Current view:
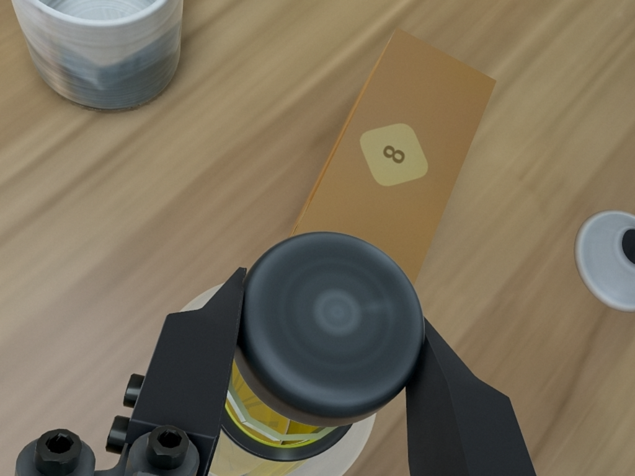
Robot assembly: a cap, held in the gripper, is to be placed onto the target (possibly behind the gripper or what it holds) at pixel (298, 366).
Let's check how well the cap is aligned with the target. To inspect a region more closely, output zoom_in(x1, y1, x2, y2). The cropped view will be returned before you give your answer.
zoom_in(90, 96, 470, 476)
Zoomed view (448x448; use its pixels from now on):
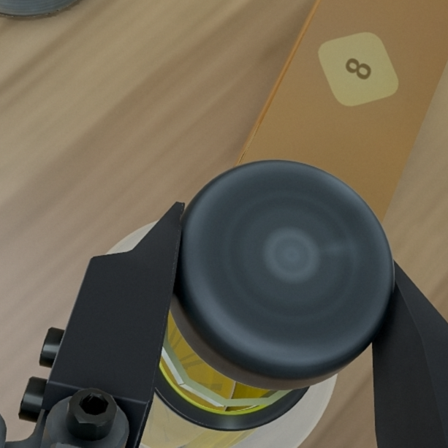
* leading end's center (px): [273, 279]
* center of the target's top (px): [245, 318]
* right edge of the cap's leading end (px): [376, 283]
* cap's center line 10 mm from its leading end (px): [286, 261]
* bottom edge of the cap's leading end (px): [278, 391]
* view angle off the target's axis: 13°
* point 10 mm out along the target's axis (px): [255, 312]
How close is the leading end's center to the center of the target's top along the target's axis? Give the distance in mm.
Hard to tell from nearly end-on: about 2 to 20 mm. A side view would help.
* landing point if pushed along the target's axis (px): [254, 292]
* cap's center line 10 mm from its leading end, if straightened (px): [286, 271]
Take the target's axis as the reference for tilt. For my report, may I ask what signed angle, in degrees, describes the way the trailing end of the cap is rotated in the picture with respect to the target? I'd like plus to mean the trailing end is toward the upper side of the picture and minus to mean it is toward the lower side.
+10°
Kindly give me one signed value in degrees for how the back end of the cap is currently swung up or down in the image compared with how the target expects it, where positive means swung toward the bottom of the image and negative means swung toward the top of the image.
-10°
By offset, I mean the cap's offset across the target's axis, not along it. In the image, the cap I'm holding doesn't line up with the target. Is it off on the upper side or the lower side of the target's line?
upper
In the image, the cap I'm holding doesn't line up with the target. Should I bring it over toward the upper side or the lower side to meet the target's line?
lower
